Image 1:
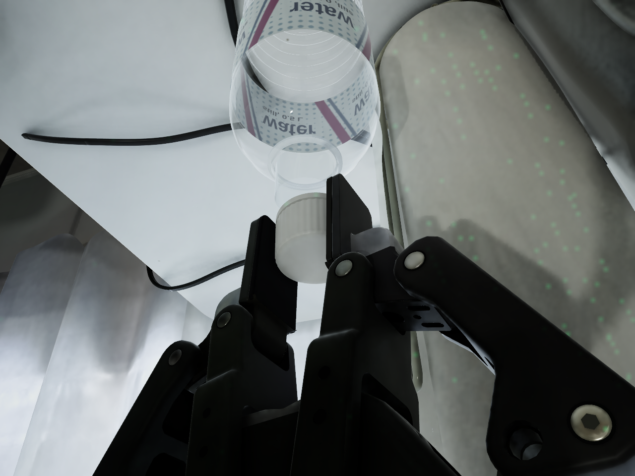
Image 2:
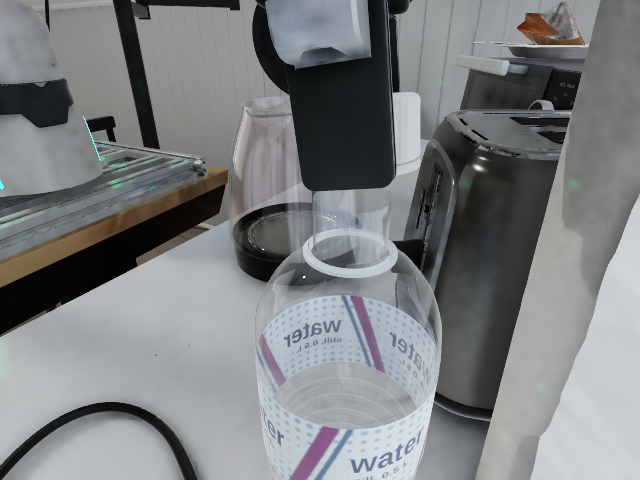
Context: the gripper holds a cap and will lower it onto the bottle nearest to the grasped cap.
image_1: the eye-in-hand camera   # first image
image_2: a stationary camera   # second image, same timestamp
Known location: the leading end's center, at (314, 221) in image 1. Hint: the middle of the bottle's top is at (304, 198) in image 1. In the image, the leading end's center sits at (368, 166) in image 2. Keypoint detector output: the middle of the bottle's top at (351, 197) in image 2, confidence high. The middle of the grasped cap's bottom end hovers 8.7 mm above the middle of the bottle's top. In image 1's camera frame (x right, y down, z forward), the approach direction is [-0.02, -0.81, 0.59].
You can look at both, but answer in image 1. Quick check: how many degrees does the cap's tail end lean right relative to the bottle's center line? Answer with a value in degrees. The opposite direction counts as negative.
0.3
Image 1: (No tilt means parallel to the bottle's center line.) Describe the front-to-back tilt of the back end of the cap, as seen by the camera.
Leaning toward the camera
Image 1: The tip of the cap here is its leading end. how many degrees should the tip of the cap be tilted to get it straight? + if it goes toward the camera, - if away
+7.2°
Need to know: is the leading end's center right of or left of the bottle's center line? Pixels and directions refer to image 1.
Right
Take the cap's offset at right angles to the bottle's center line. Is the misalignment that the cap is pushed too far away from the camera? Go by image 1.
Yes
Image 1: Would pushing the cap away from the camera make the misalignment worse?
Yes
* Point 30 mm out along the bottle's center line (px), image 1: (305, 269)
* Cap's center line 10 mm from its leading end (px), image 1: (315, 242)
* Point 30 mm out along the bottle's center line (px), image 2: (356, 83)
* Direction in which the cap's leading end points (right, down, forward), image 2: [0.08, 0.92, 0.37]
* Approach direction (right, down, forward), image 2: [0.00, 0.89, 0.46]
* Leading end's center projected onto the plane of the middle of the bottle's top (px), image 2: (366, 196)
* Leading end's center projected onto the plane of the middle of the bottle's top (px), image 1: (314, 203)
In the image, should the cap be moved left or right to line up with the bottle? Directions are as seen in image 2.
Left
